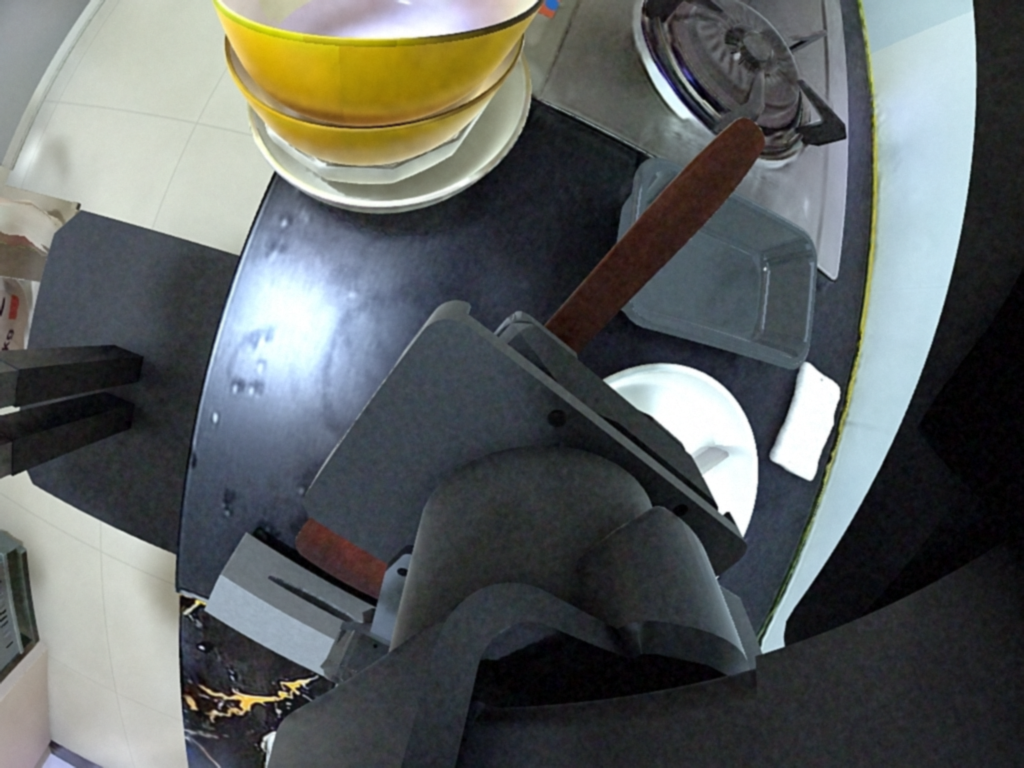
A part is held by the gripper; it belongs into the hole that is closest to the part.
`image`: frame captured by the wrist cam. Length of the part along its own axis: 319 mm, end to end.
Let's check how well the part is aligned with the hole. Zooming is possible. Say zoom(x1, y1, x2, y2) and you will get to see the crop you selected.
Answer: zoom(220, 190, 700, 670)
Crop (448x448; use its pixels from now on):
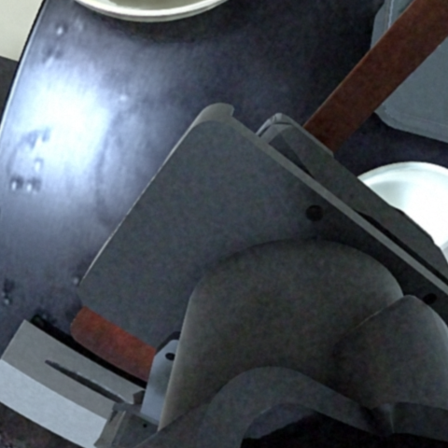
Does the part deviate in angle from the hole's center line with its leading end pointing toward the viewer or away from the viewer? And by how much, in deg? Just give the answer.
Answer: 6° away
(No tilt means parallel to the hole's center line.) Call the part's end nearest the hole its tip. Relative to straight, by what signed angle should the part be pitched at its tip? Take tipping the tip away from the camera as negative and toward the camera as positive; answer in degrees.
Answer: +6°
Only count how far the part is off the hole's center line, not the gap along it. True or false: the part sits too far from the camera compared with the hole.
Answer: True
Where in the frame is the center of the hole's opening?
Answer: [96, 386]
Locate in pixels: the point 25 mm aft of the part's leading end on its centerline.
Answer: [127, 346]
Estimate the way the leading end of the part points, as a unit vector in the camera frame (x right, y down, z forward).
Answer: [-0.64, 0.69, 0.33]
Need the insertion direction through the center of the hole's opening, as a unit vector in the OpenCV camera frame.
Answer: [-0.62, 0.75, 0.23]
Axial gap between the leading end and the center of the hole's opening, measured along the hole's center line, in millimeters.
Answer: 19.1 mm
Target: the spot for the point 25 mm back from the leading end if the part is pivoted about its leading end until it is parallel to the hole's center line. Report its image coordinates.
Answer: [128, 342]
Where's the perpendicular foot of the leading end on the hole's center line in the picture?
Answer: [108, 372]
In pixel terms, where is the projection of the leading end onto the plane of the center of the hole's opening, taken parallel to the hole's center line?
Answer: [100, 377]
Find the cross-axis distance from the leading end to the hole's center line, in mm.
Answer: 9.0
